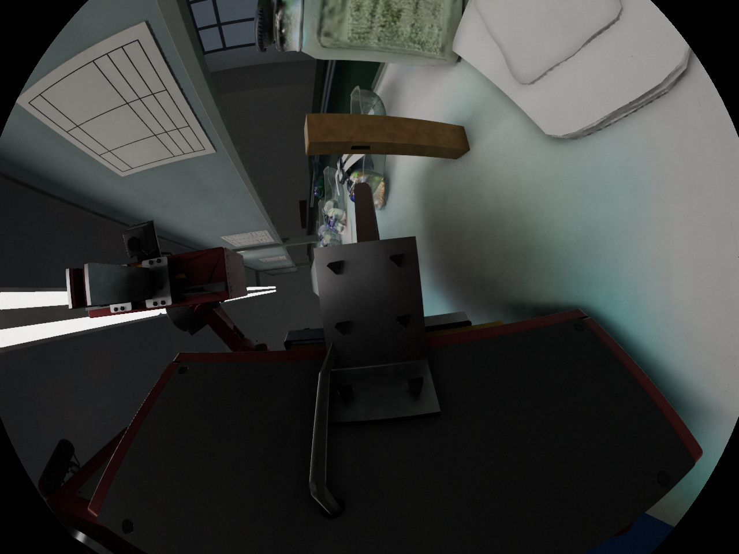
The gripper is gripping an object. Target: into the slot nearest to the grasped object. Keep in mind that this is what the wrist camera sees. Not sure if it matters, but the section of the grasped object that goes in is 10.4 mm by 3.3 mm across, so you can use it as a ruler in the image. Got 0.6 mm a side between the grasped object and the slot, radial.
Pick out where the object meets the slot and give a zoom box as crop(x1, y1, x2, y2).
crop(280, 140, 400, 260)
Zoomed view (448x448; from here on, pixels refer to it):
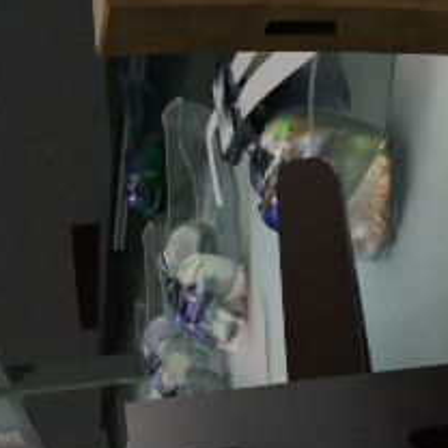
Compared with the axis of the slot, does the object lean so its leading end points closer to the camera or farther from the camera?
closer
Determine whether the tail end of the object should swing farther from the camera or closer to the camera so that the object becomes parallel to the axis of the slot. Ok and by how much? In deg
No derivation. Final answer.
17° closer
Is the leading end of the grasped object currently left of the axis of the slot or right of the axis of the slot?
left
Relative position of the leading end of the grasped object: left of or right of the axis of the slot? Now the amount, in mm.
2.3 mm left
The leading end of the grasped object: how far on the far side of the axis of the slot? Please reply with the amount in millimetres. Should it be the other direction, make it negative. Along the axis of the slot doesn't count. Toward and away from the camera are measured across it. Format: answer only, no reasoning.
8.3
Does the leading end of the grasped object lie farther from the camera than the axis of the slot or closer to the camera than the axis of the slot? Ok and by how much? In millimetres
8.3 mm farther
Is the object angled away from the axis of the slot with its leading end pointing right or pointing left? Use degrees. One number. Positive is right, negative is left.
1
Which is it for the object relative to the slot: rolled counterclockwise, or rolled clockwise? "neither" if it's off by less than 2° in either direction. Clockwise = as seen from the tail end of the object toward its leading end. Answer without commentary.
counterclockwise
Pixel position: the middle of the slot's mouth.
[304, 28]
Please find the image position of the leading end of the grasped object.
[306, 158]
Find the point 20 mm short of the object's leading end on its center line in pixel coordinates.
[322, 290]
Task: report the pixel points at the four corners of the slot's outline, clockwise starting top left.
[269, 20], [347, 21], [338, 35], [261, 35]
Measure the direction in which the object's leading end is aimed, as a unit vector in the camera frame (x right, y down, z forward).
[-0.11, -0.95, -0.29]
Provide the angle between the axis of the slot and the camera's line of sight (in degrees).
63
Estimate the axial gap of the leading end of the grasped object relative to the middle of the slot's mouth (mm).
17.5
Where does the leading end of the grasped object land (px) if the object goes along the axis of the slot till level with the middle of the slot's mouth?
[292, 54]
